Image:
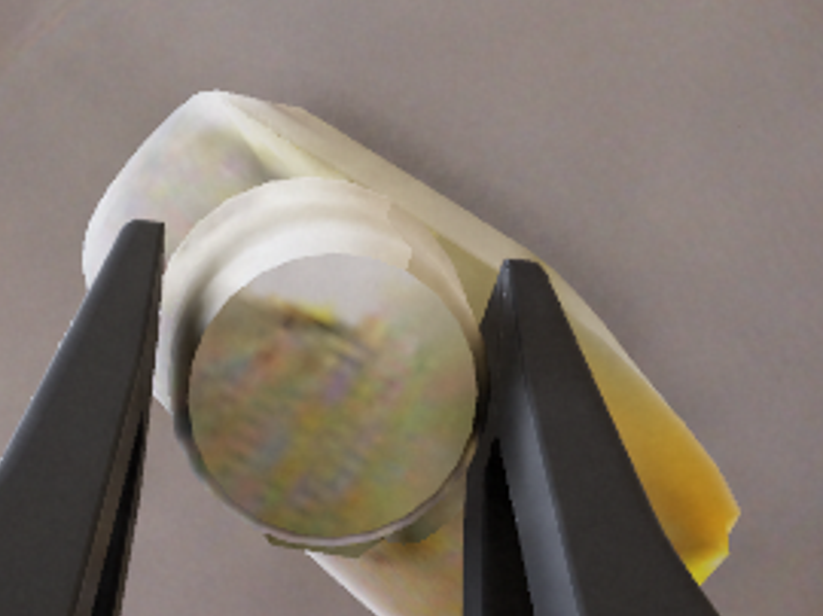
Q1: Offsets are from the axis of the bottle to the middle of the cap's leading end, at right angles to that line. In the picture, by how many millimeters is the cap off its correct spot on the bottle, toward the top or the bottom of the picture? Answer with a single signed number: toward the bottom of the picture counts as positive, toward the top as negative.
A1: -15.0 mm
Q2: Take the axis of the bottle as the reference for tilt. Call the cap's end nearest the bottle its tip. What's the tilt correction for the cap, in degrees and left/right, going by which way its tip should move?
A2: 10° right
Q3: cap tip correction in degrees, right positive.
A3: 10
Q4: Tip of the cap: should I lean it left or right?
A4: Right.
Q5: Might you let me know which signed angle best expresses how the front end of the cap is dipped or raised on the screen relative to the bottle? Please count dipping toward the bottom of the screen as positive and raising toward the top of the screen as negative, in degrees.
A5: -4°
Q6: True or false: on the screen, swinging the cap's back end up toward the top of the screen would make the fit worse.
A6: False
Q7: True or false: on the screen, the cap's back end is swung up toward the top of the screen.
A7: False
